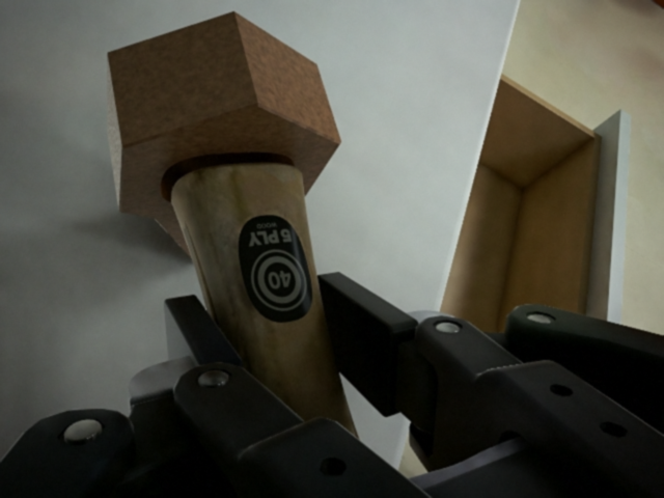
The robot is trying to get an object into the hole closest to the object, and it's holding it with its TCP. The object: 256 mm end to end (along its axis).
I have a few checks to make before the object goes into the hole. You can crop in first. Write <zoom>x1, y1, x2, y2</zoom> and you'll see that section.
<zoom>50, 130, 400, 480</zoom>
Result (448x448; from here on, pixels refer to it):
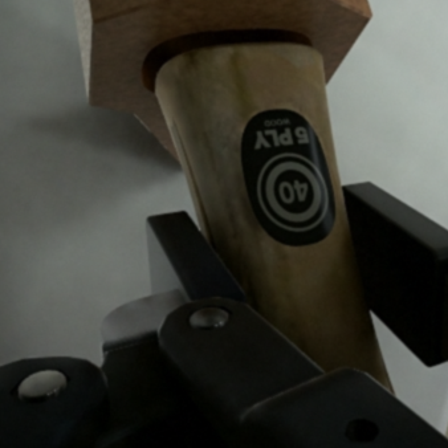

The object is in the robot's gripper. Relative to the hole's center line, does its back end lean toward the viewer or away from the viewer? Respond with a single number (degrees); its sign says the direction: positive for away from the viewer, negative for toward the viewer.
+1

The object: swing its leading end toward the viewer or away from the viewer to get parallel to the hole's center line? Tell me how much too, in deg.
1 deg away

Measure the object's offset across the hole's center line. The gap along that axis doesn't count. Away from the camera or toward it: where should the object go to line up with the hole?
Away from it
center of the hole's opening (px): (229, 62)
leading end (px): (240, 67)
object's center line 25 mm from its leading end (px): (264, 181)
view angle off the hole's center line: 61 deg
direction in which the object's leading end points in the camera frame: [-0.25, -0.92, 0.30]
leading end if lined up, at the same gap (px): (232, 75)
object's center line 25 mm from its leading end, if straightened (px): (266, 180)
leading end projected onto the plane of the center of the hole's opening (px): (237, 55)
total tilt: 2 deg
